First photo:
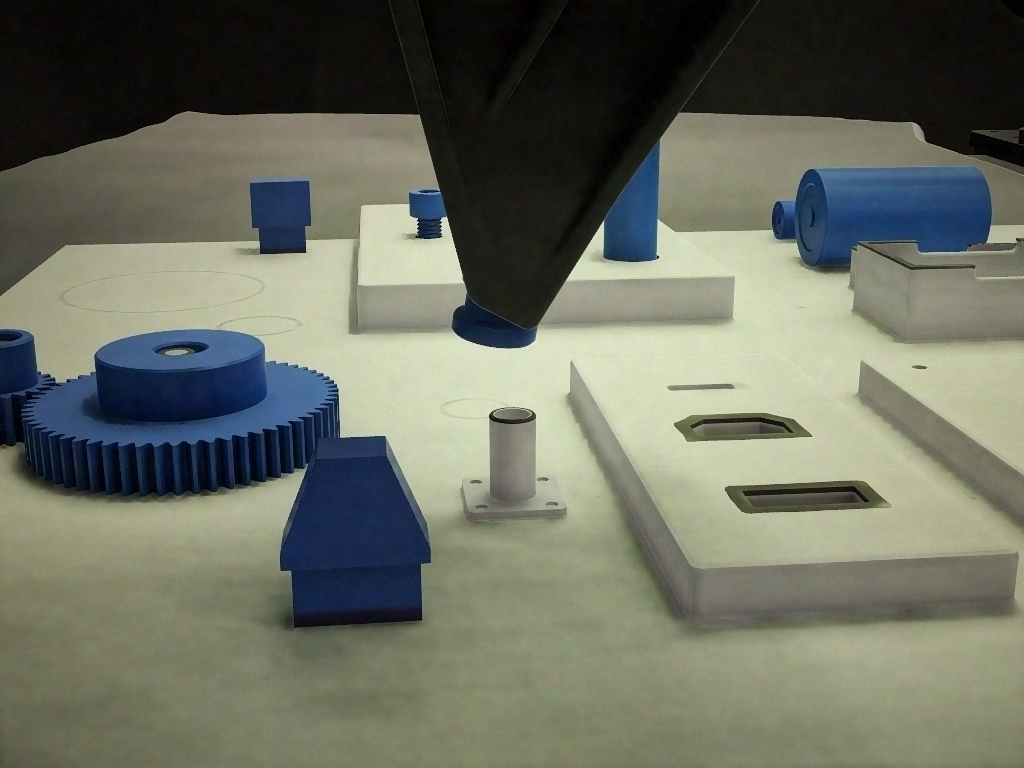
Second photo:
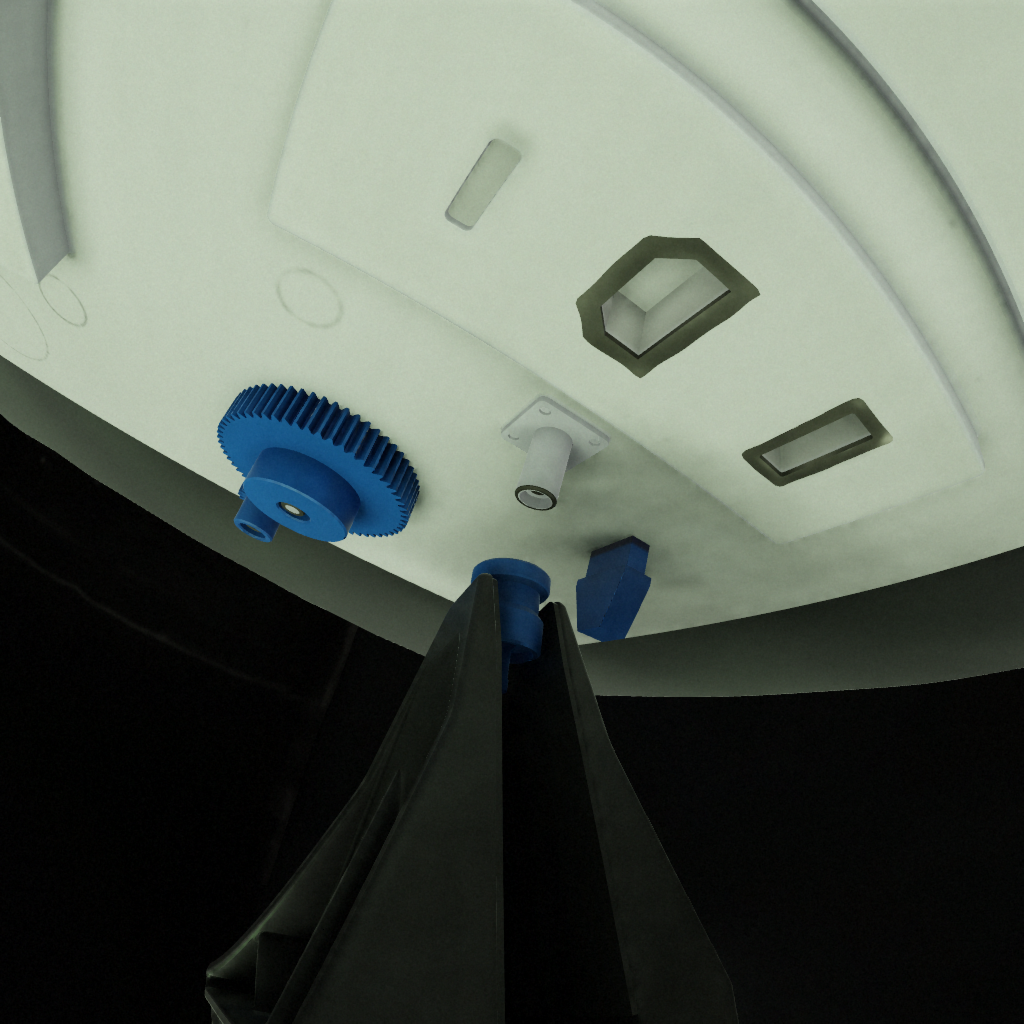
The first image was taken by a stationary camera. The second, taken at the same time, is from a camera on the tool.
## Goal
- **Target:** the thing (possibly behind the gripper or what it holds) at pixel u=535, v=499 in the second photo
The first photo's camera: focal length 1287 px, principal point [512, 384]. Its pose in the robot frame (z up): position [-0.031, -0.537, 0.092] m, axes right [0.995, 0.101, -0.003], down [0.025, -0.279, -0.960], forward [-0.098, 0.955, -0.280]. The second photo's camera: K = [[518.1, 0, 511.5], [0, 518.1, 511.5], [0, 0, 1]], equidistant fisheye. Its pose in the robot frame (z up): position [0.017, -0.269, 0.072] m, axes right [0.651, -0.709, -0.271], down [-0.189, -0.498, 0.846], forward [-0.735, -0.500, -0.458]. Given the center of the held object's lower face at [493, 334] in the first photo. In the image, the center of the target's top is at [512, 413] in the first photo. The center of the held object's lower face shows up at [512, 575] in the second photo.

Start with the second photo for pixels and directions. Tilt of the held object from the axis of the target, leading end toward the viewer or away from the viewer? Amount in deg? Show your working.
If it were straight, the held object would be seen about 69° from end-on
It's seen about 64° from end-on
Its back end leans 69 - 64 = 5° toward the viewer, so its leading end points away from the viewer
Final answer: 5° away
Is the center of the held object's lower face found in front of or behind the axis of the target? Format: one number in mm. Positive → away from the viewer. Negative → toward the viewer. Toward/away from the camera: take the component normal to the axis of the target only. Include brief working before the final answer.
The second photo: leading end at [512, 575], target at [535, 499]
The first photo: leading end at [493, 334], target at [512, 413]
Let g be the gap along the axis, d the offset away from the second photo's camera, and s the offset to the right in the second photo
s ≈ -0.1 mm
In the second photo it looks 14.8 mm out along the axis: 0.87 g + 0.49 d = 14.8
In the first photo it looks -3.3 mm across the axis (right is positive): -0.86 d + 0.51 s = -3.3
Solving: g = 14.9 mm, d = 3.8 mm
Final answer: 3.8
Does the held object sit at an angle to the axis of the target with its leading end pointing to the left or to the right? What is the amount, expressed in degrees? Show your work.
Leading end at [512, 575]
10 mm back along its center line: [504, 625]
If it were straight, that would be at [496, 625]
The difference has a component of 7.5 px to the right
At about 5.58 px/mm, that's 7.5 / 5.58 = 1.3 mm
Its back end leans asin(1.3 / 10) = 7° that way, so its leading end points to the left
Final answer: 7° left
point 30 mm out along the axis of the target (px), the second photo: [490, 647]
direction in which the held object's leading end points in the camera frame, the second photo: [0.13, -0.83, 0.55]
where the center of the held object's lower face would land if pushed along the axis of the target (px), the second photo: [532, 508]
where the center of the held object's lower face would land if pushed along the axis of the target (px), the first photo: [493, 416]
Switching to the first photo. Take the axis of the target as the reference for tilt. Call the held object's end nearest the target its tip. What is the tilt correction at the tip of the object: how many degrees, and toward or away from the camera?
4° toward the camera
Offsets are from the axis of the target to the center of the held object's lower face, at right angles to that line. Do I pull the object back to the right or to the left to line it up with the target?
right
